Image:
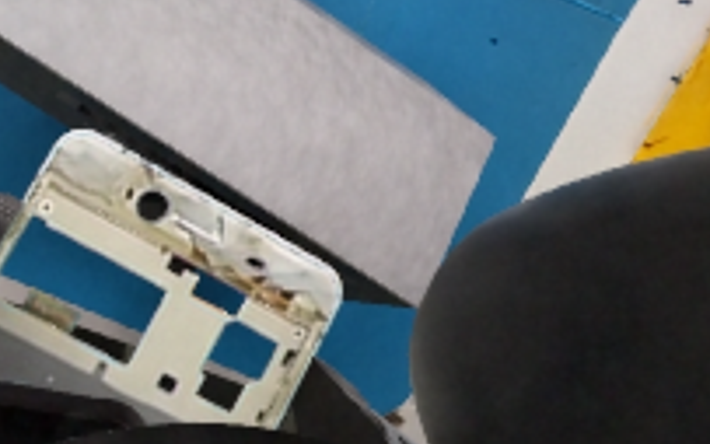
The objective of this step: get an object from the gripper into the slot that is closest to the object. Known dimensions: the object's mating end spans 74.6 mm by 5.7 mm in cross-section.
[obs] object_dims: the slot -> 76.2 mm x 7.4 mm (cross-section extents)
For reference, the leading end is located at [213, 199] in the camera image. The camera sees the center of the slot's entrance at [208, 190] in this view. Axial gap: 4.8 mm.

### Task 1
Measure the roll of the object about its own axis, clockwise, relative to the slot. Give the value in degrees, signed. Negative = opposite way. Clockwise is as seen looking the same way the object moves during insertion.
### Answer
-1
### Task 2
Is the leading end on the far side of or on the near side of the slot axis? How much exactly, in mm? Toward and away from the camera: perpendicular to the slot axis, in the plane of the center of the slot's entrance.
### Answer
Unclear from this view: probably between 18 mm to the near side and 2 mm to the near side. A closer look or another angle would help.
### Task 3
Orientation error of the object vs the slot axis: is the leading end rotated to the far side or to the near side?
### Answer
near side
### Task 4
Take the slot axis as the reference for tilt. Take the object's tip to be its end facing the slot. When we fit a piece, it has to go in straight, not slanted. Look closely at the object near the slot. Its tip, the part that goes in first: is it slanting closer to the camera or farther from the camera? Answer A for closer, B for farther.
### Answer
A
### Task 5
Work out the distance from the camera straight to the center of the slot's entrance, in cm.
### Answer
20.7 cm
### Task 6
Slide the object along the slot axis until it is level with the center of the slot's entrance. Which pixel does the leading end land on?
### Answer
[223, 181]
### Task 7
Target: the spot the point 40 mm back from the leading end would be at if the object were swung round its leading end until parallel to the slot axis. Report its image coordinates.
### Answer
[123, 360]
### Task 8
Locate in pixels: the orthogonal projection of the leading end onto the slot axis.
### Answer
[199, 207]
